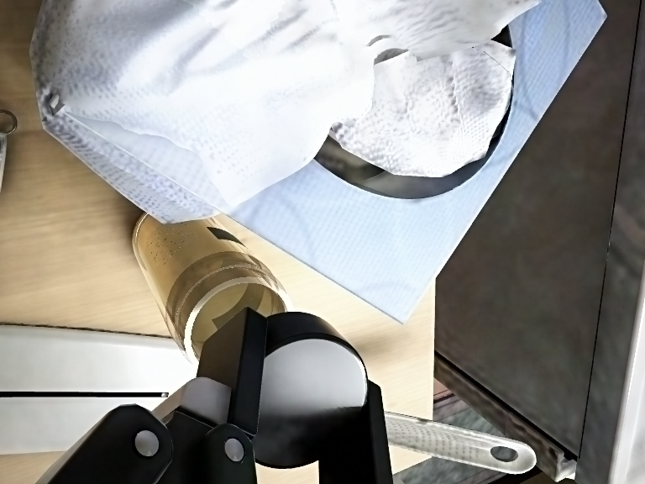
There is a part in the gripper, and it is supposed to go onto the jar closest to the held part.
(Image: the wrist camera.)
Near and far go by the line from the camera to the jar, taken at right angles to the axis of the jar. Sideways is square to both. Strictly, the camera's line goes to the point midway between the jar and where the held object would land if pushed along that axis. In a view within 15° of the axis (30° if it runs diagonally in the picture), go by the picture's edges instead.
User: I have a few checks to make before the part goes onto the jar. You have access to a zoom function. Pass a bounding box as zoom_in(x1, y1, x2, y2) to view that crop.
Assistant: zoom_in(140, 190, 390, 440)
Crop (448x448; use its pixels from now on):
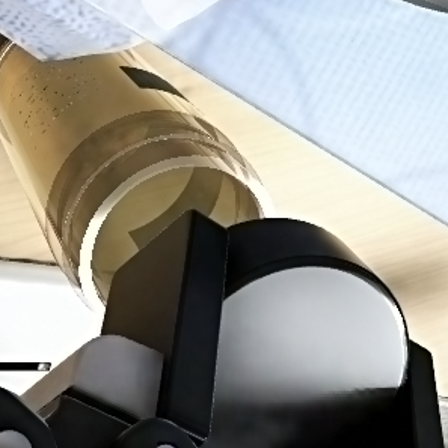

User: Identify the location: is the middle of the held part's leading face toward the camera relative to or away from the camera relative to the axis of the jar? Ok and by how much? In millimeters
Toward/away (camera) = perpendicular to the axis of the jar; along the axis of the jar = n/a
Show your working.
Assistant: Leading end at (258, 333), jar at (183, 252)
Gap along the axis ≈ 17.3 mm
Pushed straight on, it lands at (222, 286)
Its miss has a component of 50.9 px away from the camera
Scale that way ≈ 4.65 px/mm
Offset = 50.9 / 4.65 = 10.9 mm
=> Away, 10.9 mm

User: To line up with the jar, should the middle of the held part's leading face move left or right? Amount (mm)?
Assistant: Left, 2.1 mm

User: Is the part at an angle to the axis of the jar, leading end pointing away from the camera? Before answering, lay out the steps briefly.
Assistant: Leading end at (258, 333)
10 mm back along its center line: (278, 363)
If it were straight, that would be at (282, 365)
The difference has a component of 3.8 px toward the camera
At about 4.9 px/mm, that's 3.8 / 4.9 = 0.8 mm
Its tail end leans asin(0.8 / 10) = 5° that way, so its leading end points away from the camera
=> Yes

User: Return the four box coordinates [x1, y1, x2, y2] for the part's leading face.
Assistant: [134, 216, 370, 445]

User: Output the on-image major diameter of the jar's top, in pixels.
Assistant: 210 px

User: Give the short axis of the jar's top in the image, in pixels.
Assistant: 174 px

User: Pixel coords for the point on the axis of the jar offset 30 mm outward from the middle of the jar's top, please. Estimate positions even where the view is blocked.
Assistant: (245, 338)

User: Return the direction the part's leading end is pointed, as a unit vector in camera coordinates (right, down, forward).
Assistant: [-0.39, -0.24, 0.89]
